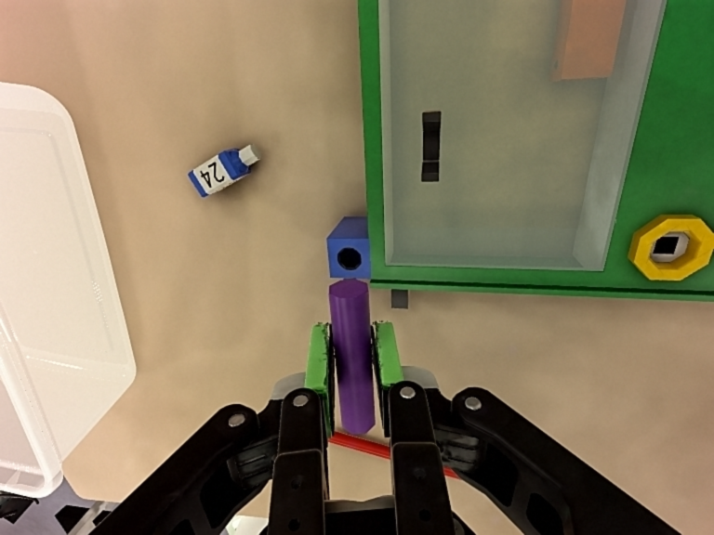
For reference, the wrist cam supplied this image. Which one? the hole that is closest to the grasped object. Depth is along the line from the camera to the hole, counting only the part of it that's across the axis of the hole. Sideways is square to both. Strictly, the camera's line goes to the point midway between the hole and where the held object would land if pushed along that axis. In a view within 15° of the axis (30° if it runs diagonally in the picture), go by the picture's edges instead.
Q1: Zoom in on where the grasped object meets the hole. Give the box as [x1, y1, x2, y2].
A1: [320, 210, 420, 310]
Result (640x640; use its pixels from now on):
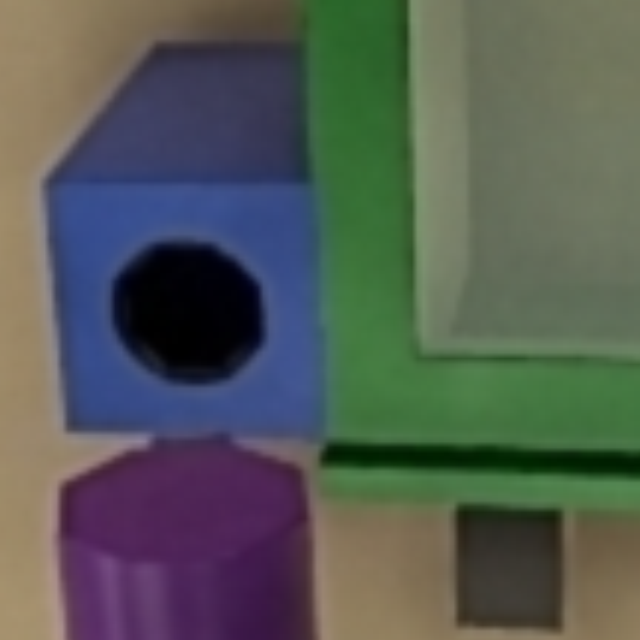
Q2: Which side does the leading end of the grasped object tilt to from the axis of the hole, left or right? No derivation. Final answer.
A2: left
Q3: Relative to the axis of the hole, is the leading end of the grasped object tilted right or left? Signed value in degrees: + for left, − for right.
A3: 12.0
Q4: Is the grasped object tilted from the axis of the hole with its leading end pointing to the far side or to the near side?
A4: far side
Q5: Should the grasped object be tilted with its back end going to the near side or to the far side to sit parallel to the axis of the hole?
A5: far side
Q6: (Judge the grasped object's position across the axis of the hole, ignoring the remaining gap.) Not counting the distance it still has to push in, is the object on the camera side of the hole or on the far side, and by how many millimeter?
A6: On the far side, 5 mm.
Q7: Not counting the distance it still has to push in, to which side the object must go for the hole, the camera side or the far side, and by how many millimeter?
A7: To the camera side, 5 mm.
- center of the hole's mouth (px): (187, 313)
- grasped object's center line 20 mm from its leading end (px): (197, 563)
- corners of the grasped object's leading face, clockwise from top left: (153, 430), (227, 425), (231, 491), (158, 496)
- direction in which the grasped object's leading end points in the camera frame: [-0.04, -0.40, 0.91]
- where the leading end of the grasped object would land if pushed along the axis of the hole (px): (231, 381)
